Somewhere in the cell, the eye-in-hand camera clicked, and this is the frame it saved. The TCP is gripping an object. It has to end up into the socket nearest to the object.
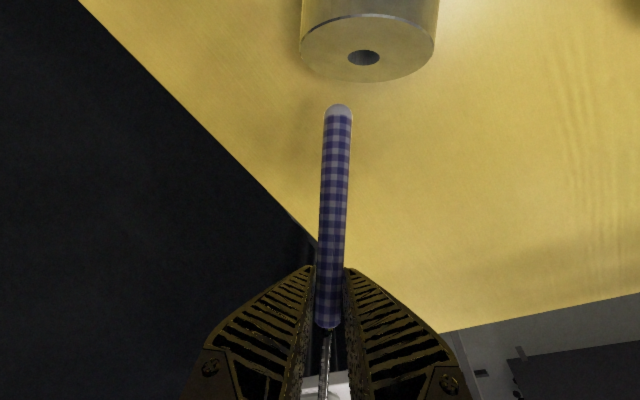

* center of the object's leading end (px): (338, 105)
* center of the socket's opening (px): (363, 58)
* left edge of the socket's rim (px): (347, 57)
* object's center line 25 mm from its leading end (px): (335, 156)
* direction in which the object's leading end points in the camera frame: [0.06, -0.99, 0.15]
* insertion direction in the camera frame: [0.08, -0.99, -0.09]
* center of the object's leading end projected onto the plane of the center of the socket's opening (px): (342, 59)
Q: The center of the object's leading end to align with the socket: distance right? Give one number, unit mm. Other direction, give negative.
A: 9.6
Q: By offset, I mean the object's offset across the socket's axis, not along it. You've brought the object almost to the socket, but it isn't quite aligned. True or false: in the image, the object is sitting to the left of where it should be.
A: True
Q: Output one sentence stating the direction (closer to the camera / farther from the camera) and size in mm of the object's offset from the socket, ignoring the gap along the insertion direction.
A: The object is 1.8 mm farther from the camera.
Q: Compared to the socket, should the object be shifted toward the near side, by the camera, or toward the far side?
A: Toward the near side, 1.8 mm.
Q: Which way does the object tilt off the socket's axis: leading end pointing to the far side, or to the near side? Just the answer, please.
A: far side
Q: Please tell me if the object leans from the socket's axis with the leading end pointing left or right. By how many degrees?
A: 2° left
